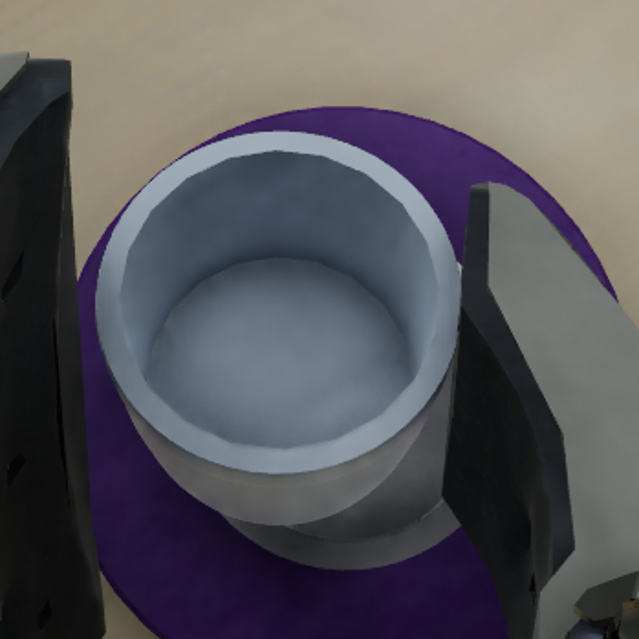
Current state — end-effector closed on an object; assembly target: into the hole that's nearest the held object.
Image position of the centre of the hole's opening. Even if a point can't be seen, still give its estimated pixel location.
[345, 387]
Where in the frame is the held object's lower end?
[279, 391]
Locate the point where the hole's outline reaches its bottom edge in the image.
[346, 540]
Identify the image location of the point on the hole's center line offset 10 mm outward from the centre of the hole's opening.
[349, 374]
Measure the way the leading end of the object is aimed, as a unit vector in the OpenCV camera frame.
[-0.01, 0.55, 0.83]
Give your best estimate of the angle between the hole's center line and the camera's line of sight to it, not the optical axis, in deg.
7
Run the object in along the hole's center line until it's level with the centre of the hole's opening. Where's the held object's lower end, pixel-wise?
[280, 404]
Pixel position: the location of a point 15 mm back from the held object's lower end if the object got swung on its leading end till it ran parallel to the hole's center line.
[279, 370]
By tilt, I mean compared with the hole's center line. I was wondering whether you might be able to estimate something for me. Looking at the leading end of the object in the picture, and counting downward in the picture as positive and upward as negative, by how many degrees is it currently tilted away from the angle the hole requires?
+13°
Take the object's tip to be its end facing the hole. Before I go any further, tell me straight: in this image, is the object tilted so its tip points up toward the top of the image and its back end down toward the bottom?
No
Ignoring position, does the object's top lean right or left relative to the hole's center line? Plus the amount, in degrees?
0 degrees
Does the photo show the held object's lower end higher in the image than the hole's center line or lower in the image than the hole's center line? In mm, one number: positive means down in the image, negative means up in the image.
+1.6
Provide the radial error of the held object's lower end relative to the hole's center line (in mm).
6.6
